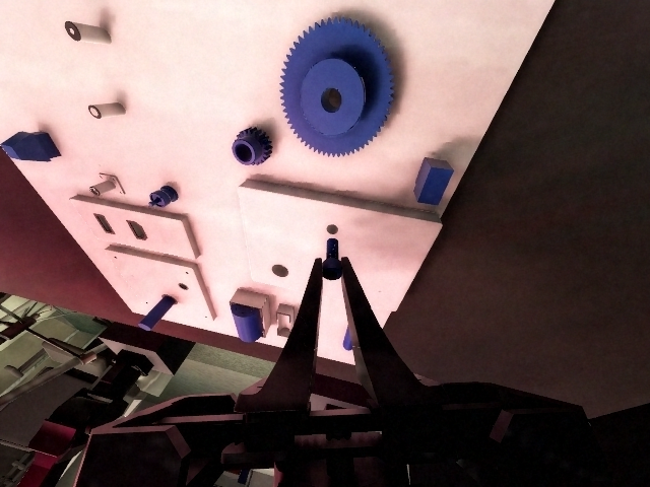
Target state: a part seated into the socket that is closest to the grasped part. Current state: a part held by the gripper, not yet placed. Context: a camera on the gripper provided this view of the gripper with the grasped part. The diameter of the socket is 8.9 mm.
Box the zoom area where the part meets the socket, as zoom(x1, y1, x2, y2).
zoom(290, 170, 400, 280)
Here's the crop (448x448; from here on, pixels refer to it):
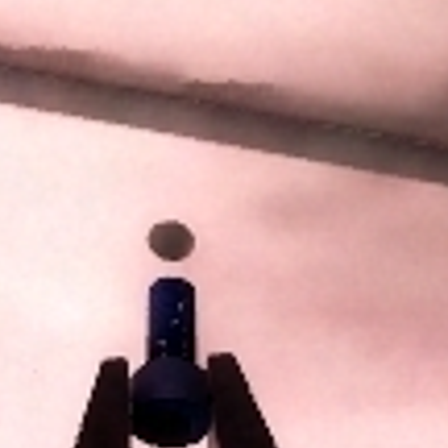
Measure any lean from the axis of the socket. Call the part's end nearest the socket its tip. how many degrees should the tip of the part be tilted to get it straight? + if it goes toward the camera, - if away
-5°
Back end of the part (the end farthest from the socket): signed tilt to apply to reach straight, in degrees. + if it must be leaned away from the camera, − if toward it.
-5°
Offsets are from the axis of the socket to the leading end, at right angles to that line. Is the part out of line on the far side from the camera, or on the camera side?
On the camera side, 2.6 mm.
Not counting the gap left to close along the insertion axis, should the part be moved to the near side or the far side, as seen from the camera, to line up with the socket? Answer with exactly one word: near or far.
far
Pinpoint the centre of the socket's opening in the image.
(171, 241)
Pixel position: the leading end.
(171, 291)
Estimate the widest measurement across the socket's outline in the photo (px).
47 px
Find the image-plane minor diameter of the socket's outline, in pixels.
39 px
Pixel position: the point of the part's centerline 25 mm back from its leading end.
(170, 406)
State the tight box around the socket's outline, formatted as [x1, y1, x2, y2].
[147, 221, 194, 261]
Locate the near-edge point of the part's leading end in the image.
(176, 273)
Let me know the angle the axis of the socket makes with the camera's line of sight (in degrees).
35°
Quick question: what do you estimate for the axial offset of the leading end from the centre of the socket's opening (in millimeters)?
18.1 mm
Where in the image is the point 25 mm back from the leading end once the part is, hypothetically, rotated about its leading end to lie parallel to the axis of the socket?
(146, 391)
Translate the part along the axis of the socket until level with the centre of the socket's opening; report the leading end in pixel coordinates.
(186, 233)
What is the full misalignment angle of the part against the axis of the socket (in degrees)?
11°
